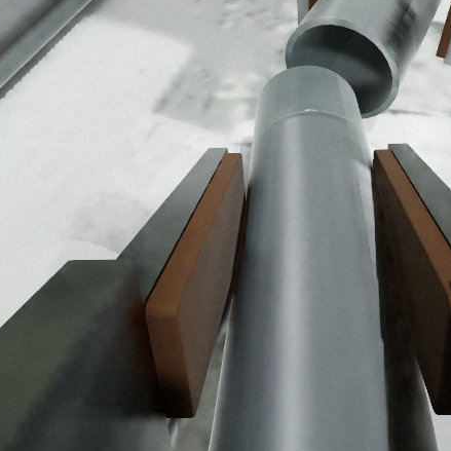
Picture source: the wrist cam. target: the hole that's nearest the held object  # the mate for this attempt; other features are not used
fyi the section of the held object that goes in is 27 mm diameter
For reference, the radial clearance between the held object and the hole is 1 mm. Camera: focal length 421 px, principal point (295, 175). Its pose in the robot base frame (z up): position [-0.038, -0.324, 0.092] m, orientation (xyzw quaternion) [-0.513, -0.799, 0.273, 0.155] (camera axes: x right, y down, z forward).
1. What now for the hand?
Tilt the held object's tail end 16 deg left and 24 deg away from the camera, pivoting on its leading end. Shift the held object 1.9 mm right and 5.4 mm towards the camera. Then push it straight in.
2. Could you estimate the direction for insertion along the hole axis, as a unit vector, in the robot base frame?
[-1.00, 0.00, 0.02]
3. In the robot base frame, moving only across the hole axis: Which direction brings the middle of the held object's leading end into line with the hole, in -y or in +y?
+y
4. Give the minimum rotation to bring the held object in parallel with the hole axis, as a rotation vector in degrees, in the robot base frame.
[0, 16, -25]
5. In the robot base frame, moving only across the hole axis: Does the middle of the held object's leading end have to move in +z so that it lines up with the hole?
yes
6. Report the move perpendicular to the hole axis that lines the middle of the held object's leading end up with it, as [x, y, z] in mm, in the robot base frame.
[0.1, 3.8, 4.3]
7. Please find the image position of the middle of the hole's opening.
(339, 72)
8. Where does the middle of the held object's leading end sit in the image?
(307, 112)
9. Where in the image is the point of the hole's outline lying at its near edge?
(363, 34)
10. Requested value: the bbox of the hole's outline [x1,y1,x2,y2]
[292, 23, 393, 113]
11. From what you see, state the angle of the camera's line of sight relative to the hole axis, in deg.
44 deg
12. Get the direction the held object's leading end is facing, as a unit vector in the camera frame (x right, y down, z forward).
[0.01, -0.63, 0.77]
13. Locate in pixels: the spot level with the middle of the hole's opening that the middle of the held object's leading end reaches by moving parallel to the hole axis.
(326, 81)
